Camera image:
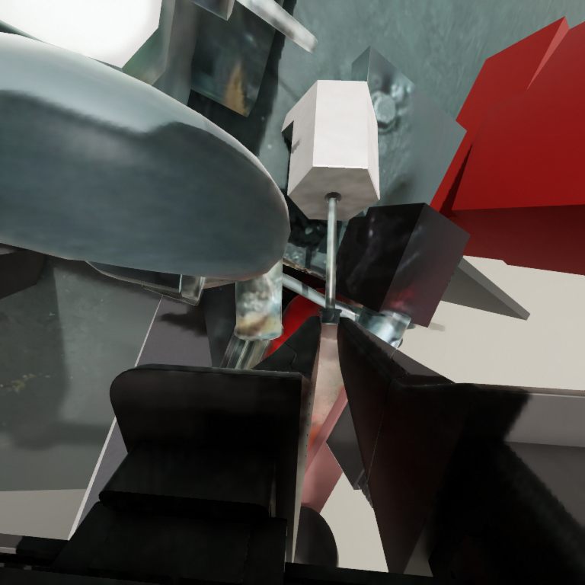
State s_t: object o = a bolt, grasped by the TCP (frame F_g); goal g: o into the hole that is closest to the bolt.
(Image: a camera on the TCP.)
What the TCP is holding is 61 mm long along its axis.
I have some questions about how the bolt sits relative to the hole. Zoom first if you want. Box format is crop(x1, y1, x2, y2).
crop(290, 170, 390, 270)
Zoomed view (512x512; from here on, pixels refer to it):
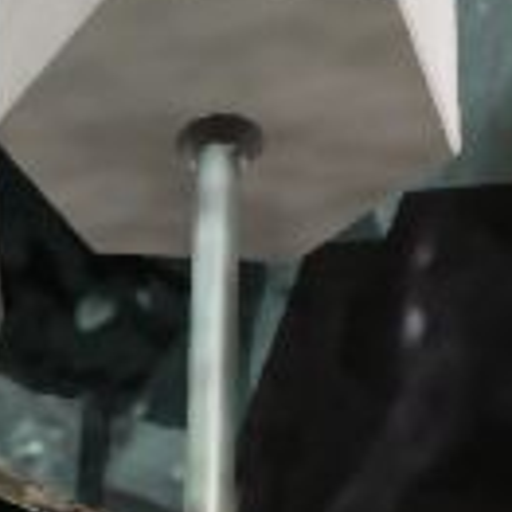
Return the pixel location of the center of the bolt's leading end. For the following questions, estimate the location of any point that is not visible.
(217, 153)
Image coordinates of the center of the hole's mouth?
(220, 144)
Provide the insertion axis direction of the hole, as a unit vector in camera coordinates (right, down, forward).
[0.07, -0.96, 0.26]
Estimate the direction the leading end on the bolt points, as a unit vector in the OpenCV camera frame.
[0.05, -0.98, 0.19]
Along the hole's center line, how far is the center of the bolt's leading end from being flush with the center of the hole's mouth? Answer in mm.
1 mm
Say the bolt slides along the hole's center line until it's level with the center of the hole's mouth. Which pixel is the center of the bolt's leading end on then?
(218, 142)
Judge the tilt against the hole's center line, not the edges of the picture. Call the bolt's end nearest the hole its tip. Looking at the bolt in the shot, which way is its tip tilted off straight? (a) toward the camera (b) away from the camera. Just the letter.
a
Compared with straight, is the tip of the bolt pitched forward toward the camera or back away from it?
The tip is pitched forward toward the camera.
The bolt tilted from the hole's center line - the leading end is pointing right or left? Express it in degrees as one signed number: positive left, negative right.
0
